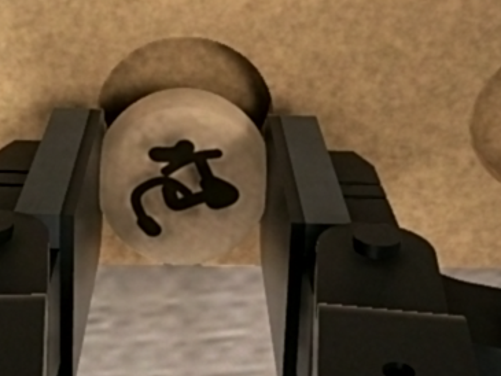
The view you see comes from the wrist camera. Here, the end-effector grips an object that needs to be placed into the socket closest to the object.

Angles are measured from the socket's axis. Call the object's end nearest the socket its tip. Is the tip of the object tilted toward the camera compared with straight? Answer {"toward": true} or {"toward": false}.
{"toward": false}
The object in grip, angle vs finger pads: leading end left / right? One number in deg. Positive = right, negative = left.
0
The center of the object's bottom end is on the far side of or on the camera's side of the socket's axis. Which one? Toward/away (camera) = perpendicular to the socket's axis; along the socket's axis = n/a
Far side
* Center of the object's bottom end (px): (183, 161)
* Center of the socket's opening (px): (185, 116)
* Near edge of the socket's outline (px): (184, 36)
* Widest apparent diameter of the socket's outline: 177 px
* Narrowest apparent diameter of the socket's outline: 155 px
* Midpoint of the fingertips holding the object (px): (183, 196)
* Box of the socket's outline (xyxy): [96, 36, 273, 192]
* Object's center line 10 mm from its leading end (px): (182, 190)
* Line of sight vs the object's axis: 23°
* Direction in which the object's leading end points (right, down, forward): [0.00, -0.24, 0.97]
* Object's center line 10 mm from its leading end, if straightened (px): (183, 200)
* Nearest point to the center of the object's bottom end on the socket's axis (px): (185, 122)
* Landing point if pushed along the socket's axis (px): (183, 155)
